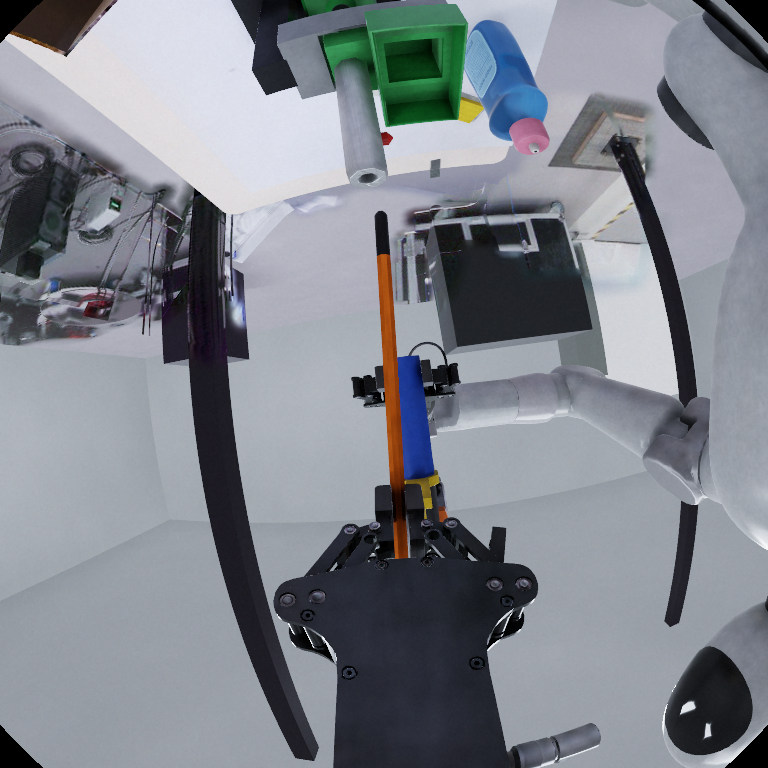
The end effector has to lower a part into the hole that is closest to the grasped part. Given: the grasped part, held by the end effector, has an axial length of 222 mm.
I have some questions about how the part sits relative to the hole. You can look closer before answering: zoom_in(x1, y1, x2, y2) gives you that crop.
zoom_in(310, 120, 450, 260)
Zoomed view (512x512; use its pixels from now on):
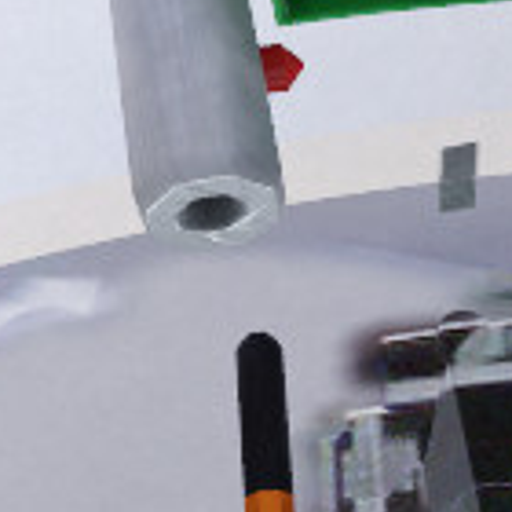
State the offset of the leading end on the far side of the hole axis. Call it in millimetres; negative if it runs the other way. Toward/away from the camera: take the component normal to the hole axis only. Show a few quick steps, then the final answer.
Leading end at (258, 337), hole at (213, 215)
Gap along the axis ≈ 27.6 mm
Pushed straight in, it lands at (234, 192)
Its miss has a component of 20.0 px to the near side
Scale that way ≈ 3.42 px/mm
Offset = 20.0 / 3.42 = 5.8 mm
Answer: -5.8
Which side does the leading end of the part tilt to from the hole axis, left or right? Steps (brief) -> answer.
Leading end at (258, 337)
20 mm back along its center line: (265, 453)
If it were straight, that would be at (276, 455)
The difference has a component of 10.3 px left
At about 6.98 px/mm, that's 10.3 / 6.98 = 1.5 mm
Its back end leans asin(1.5 / 20) = 4° that way, so its leading end points right
Answer: Right
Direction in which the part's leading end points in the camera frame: [-0.06, -1.00, 0.07]
